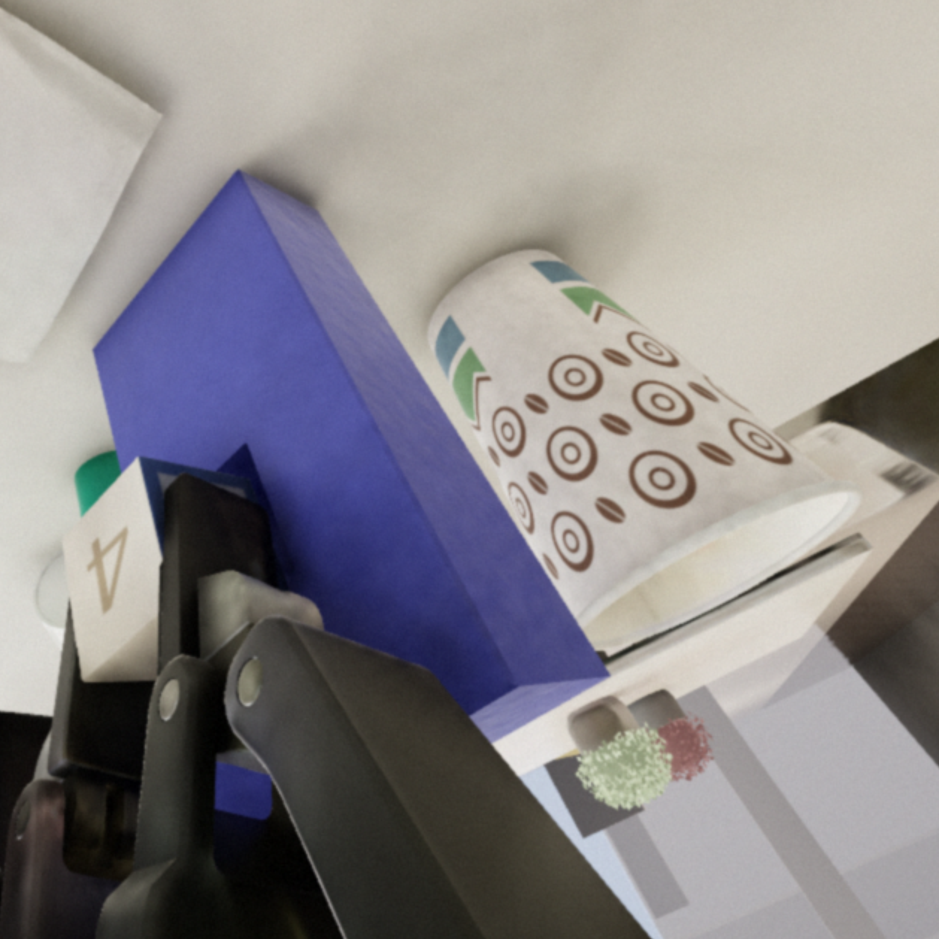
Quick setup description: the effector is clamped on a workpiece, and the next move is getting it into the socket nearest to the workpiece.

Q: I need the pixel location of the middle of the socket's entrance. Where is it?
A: [225, 541]
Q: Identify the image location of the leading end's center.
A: [228, 576]
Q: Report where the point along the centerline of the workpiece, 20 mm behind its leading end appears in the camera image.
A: [153, 569]
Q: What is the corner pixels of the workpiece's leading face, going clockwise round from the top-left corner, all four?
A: [173, 551], [250, 477], [297, 607], [205, 681]
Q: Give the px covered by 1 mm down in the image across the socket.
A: 4.8
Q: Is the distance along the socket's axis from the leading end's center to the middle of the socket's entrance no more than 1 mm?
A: Yes
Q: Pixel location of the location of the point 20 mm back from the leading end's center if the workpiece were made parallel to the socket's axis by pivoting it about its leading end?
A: [153, 572]
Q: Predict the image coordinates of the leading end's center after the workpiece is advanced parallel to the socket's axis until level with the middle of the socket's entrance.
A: [231, 576]
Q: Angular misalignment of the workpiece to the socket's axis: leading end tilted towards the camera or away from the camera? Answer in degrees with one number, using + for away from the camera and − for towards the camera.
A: -1
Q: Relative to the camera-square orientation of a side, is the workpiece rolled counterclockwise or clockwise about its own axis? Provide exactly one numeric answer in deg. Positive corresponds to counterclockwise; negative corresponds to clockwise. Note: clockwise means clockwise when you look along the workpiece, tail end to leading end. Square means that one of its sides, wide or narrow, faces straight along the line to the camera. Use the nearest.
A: 33
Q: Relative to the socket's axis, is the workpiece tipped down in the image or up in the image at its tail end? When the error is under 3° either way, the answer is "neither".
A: neither
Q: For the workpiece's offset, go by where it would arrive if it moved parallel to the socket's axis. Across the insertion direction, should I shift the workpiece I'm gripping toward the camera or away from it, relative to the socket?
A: I should shift it away from the camera.
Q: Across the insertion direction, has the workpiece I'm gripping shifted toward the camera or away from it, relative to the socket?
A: It has shifted toward the camera.
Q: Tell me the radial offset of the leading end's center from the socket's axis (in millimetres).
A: 7.8
